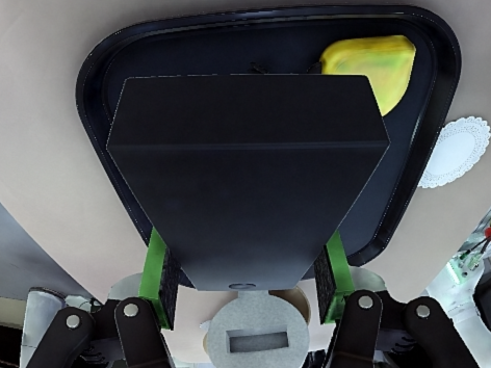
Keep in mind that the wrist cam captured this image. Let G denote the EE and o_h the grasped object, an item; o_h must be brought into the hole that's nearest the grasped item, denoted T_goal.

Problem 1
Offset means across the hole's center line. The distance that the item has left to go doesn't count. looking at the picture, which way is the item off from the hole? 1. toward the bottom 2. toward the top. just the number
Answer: 2
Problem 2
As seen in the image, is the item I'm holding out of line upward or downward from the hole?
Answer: upward
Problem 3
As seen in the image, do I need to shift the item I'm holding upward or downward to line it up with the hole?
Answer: downward
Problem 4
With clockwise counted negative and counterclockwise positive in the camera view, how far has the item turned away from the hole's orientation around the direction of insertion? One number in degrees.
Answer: -4°
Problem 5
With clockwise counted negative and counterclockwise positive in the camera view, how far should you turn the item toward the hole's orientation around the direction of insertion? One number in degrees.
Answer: +4°
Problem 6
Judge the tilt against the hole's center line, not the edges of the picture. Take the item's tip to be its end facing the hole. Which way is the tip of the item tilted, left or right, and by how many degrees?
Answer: Left, 5 degrees
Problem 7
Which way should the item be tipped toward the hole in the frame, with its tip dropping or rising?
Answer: dropping
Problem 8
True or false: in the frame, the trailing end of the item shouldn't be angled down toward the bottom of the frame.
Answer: True
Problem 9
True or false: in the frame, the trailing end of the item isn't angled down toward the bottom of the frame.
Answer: False
